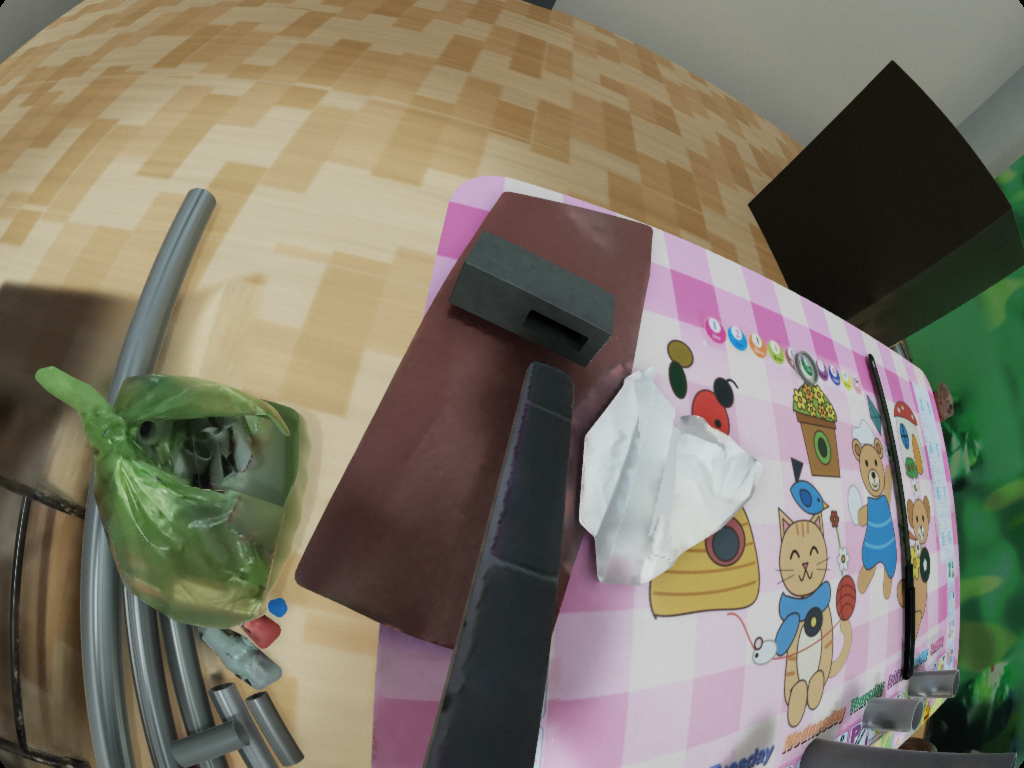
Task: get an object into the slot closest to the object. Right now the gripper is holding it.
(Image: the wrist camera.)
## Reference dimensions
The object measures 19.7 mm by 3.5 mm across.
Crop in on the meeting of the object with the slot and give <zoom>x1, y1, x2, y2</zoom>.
<zoom>380, 210, 680, 510</zoom>
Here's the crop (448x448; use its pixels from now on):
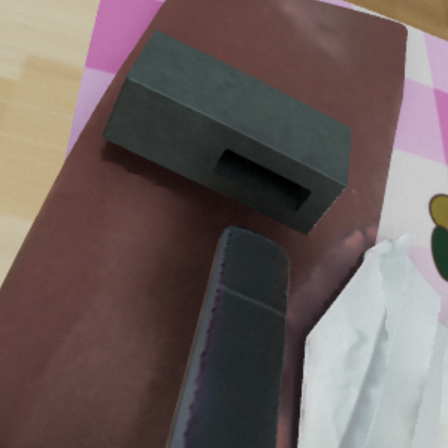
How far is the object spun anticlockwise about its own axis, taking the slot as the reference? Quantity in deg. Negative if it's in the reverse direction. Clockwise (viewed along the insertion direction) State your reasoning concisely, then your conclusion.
Across its leading end, its midline runs from x=236, y=227 to x=278, y=248
Matched to the slot, that would run from x=236, y=227 to x=277, y=248
So it's rolled about 1° anticlockwise
So: 1
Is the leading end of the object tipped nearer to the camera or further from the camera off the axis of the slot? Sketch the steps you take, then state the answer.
Leading end at x=257, y=238
50 mm back along its center line: x=239, y=354
If it were straight, that would be at x=221, y=393
The difference has a component of 34.3 px nearer to the camera
At about 2.59 px/mm, that's 34.3 / 2.59 = 13.2 mm
Its rear end leans asin(13.2 / 50) = 15° that way, so its leading end points further from the camera
So: further
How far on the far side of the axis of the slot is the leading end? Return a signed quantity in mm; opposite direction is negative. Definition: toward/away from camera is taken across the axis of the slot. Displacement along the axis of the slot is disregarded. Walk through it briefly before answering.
Leading end at x=257, y=238, slot at x=262, y=181
Gap along the axis ≈ 4.0 mm
Pushed straight in, it lands at x=259, y=228
Its miss has a component of 46.3 px further from the camera
Scale that way ≈ 2.82 px/mm
Offset = 46.3 / 2.82 = 16.4 mm
So: 16.4
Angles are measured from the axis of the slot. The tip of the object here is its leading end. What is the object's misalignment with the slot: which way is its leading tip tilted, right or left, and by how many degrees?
Left, 2 degrees
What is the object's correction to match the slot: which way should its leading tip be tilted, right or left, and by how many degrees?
Right, 2 degrees
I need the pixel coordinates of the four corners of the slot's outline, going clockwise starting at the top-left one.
x=225, y=148, x=312, y=191, x=296, y=212, x=211, y=171
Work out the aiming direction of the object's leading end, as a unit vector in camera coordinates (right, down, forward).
[0.15, -0.51, 0.85]
